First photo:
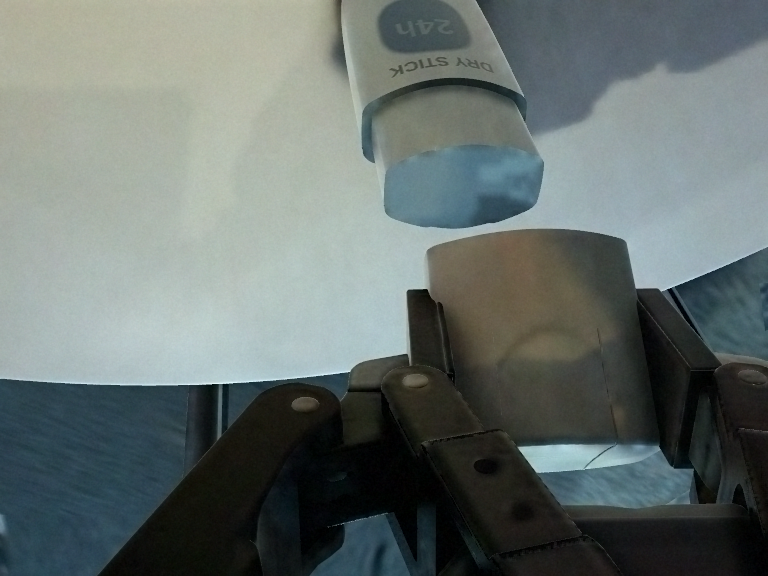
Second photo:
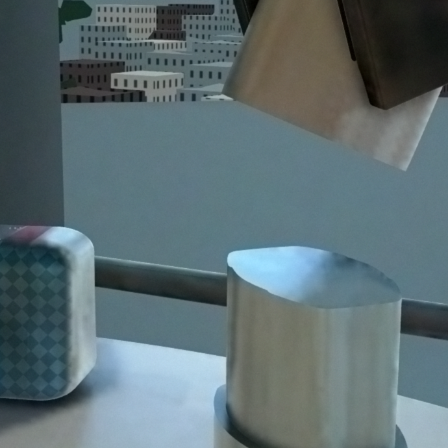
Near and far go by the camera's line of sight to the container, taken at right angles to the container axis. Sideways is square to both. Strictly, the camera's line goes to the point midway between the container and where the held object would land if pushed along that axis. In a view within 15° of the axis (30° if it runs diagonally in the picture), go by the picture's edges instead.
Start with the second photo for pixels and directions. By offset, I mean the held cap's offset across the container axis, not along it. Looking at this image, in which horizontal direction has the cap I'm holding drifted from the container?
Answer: To the left.
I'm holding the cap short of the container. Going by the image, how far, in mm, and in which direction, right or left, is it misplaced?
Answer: 1 mm, left
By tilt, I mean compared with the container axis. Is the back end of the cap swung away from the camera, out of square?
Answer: Yes
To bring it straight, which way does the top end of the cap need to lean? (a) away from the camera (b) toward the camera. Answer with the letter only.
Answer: b
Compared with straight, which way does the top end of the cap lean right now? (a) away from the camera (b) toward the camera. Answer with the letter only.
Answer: a
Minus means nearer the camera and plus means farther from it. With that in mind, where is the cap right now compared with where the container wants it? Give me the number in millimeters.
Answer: +9 mm
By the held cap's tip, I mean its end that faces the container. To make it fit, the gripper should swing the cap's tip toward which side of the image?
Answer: Right
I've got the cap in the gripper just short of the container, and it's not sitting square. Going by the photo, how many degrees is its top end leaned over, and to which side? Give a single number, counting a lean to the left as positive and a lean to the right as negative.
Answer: -21°
